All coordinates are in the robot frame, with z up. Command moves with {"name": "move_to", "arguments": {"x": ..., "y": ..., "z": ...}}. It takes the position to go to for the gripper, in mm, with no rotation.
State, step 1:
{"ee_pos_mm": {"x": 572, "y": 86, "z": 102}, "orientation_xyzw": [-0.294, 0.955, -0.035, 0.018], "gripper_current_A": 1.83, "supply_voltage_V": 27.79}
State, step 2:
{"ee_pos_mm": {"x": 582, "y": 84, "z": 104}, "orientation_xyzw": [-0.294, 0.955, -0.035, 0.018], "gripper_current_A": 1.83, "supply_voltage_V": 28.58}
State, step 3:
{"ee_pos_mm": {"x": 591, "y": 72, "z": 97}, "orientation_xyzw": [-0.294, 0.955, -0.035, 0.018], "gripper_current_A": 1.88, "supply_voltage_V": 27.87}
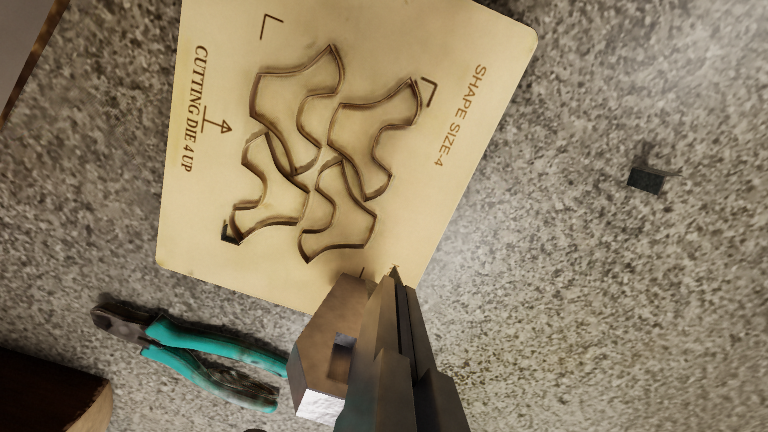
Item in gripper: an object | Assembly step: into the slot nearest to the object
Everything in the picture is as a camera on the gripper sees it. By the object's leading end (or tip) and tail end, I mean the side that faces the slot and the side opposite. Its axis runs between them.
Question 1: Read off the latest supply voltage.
27.87 V
